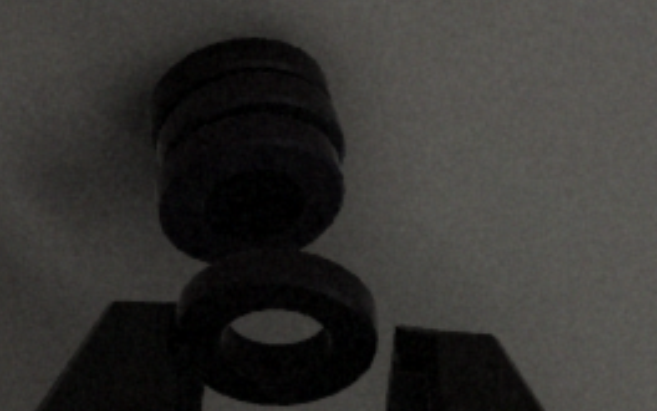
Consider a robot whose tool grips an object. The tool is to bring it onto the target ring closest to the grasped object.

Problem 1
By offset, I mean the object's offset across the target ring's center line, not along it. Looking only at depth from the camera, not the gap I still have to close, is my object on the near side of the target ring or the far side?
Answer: It's on the near side.
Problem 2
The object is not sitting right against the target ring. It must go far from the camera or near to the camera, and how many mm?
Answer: Far from the camera, by 3.3 mm.
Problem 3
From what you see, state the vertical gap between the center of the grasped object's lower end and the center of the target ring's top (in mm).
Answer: 9.6
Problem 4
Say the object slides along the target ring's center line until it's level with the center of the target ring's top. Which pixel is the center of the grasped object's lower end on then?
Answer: [243, 163]
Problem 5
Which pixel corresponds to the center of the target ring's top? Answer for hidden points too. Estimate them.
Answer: [253, 207]
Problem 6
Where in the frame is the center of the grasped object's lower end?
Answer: [276, 311]
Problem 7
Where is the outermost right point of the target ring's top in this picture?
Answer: [346, 185]
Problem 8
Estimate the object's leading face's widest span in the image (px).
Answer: 201
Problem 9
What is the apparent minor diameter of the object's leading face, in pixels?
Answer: 128
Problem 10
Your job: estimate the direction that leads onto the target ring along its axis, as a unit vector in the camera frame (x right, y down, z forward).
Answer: [-0.18, -0.72, 0.67]
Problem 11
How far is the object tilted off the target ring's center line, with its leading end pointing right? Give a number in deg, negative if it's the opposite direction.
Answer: 11.1
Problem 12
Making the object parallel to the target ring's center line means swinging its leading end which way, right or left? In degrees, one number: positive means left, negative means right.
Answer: 11.1
